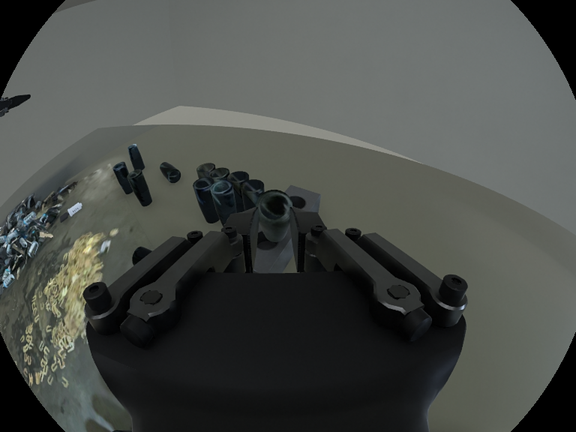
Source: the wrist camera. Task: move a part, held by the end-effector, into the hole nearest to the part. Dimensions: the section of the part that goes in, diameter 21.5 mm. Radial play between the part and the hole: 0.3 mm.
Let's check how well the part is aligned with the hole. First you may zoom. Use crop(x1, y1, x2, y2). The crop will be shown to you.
crop(200, 160, 330, 290)
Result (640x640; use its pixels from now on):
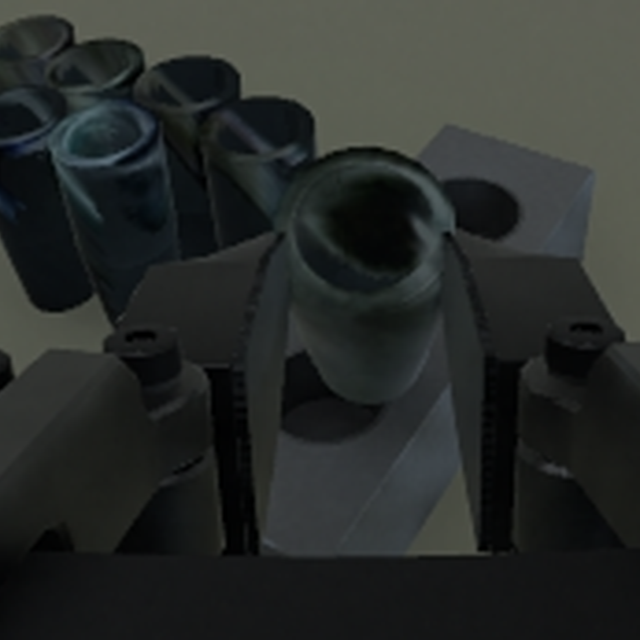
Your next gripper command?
Swing the part's back end 24° further from the camera, pivoting on its lower end. Shift the part 8.4 mm to the left and 2.3 mm nearer to the camera. Then slide it straight in.
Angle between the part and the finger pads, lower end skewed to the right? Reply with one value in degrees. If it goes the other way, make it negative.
0
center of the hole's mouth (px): [324, 392]
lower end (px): [369, 353]
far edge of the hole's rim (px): [322, 347]
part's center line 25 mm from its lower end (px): [367, 301]
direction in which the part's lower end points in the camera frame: [-0.04, 0.39, 0.92]
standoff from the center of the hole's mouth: 7.2 mm
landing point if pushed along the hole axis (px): [370, 380]
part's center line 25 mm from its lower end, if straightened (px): [365, 246]
